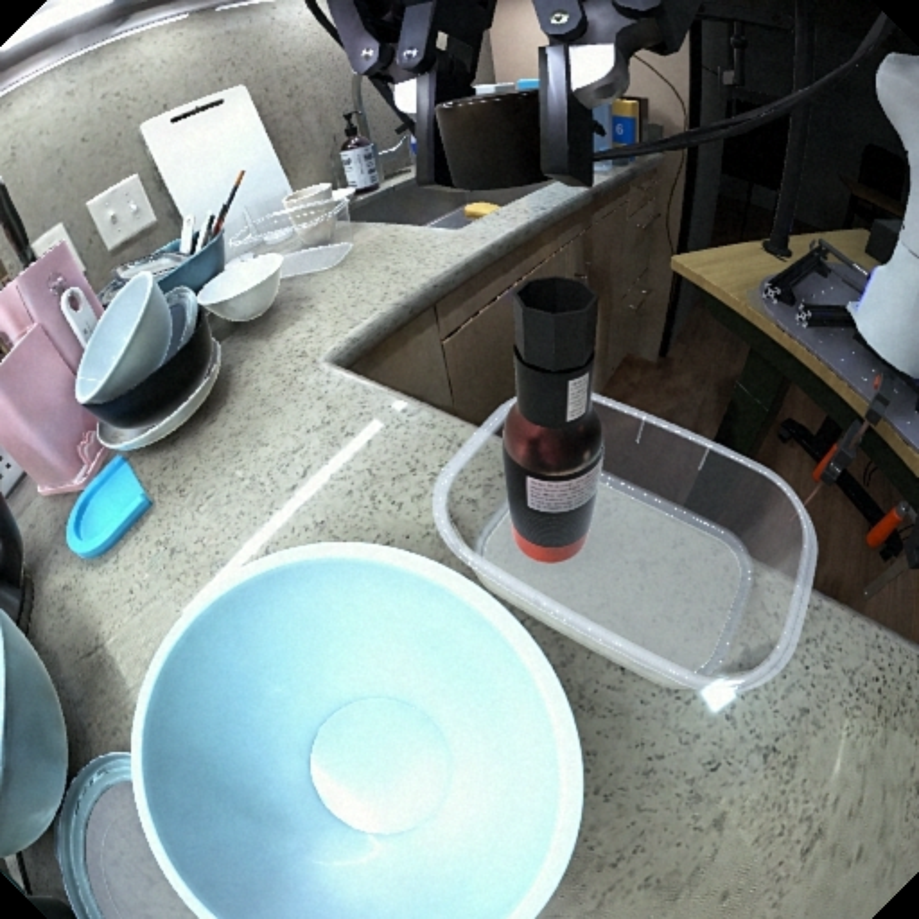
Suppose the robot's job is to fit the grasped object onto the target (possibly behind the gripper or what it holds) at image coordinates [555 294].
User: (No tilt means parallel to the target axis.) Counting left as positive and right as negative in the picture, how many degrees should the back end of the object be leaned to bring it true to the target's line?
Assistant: -5°
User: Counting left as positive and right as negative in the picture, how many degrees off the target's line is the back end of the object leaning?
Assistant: 5°
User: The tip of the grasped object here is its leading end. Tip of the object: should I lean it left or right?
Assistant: Left.
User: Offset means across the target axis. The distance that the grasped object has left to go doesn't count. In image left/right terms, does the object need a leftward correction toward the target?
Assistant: No
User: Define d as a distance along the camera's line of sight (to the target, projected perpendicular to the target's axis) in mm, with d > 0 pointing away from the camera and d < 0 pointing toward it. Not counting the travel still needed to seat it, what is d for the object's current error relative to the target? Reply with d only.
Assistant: 2.1
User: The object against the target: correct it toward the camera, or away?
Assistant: toward the camera
